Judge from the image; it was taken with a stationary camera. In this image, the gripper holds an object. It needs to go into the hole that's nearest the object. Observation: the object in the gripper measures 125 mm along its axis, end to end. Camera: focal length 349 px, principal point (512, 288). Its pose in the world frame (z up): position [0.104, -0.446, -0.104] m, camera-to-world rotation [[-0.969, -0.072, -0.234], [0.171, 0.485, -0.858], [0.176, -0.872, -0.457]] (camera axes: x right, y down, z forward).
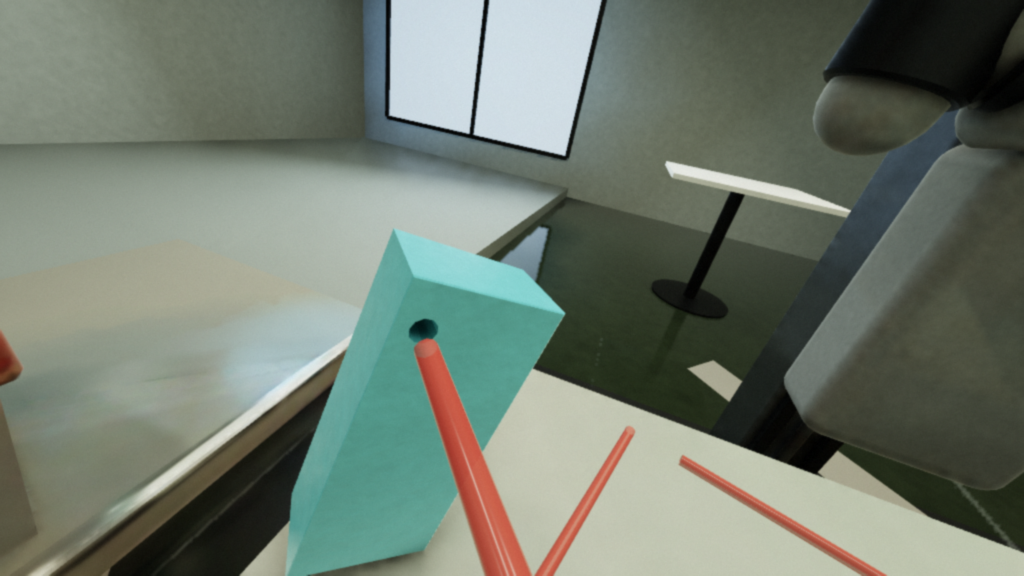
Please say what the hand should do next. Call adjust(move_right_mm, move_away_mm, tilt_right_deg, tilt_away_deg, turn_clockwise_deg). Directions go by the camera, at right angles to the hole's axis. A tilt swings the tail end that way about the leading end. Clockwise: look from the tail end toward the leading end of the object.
adjust(0.8, -2.2, 0, -1, 0)
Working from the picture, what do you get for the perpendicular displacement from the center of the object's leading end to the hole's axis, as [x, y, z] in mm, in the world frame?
[-0.1, 0.0, 2.4]
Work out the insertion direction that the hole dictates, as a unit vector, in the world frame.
[0.25, -0.97, 0.00]
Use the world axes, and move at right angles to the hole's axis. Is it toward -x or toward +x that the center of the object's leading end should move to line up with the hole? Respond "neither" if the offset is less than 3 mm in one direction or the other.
neither
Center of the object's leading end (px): (425, 348)
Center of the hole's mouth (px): (423, 331)
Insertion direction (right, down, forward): [-0.41, -0.49, 0.77]
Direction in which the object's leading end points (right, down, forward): [-0.42, -0.51, 0.75]
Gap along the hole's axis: 3.3 mm
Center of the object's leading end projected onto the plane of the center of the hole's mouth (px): (422, 339)
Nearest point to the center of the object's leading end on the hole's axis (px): (426, 339)
